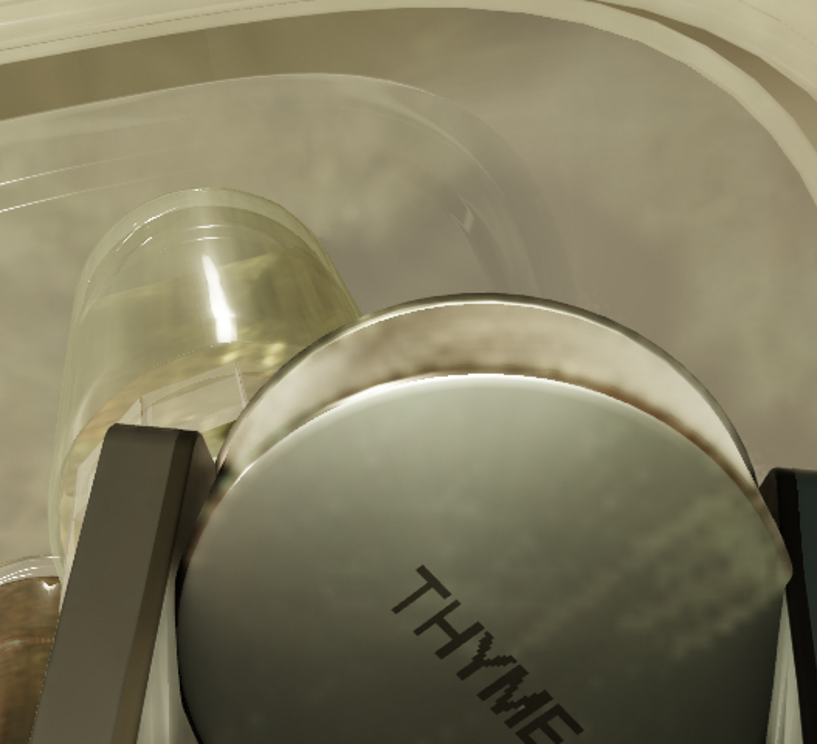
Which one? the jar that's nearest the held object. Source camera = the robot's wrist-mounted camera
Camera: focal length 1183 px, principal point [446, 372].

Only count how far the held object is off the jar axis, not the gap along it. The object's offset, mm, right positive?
18.4 mm
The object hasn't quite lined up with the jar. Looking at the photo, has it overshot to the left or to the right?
It has overshot to the right.
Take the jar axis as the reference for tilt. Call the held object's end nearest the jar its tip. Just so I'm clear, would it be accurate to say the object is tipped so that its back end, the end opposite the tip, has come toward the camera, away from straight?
Yes
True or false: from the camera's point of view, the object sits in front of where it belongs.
True
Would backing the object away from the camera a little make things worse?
No
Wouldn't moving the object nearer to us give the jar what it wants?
No
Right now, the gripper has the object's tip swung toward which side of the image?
Right
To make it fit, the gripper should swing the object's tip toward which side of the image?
Left
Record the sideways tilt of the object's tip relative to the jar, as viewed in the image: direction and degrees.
Right, 14°
